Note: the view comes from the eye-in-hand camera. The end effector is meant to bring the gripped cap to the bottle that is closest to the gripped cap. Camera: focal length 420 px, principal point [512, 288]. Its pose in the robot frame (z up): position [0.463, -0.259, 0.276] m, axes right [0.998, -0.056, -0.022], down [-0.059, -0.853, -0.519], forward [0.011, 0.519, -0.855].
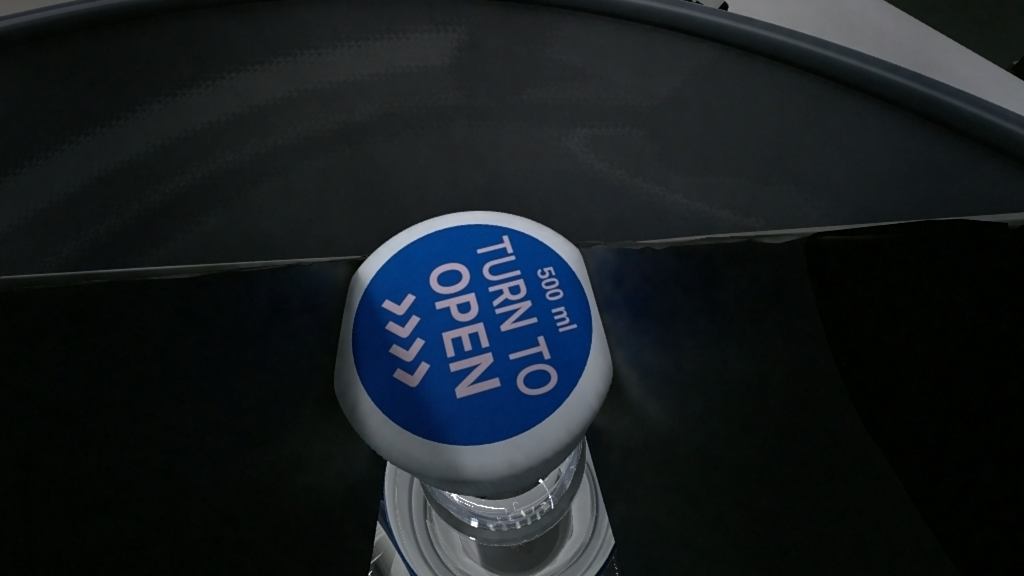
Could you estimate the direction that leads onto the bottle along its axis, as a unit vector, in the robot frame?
[0.00, 0.00, -1.00]

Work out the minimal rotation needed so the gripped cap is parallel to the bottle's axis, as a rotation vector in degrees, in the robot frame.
[-3, -1, 0]

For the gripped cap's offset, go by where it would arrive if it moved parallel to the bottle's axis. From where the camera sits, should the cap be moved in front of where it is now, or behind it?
in front

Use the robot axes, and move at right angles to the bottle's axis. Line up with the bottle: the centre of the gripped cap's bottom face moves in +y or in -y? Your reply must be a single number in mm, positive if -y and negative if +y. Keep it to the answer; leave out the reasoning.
4.4

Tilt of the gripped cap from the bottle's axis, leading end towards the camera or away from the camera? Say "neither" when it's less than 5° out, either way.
neither

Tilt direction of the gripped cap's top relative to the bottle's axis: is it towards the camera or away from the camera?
Towards

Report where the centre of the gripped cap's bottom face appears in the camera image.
[483, 369]

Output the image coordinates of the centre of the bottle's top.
[495, 420]

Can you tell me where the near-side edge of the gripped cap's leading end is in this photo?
[510, 492]

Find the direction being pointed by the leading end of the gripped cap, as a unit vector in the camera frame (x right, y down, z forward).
[0.01, 0.48, 0.88]

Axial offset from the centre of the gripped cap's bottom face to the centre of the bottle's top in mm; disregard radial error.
Hard to tell from nearly end-on: about 2 to 13 mm. A side view would settle it.

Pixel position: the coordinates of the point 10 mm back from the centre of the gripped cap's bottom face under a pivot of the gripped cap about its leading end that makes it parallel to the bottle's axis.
[476, 339]

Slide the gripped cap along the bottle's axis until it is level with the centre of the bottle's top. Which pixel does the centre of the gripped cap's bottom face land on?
[488, 392]
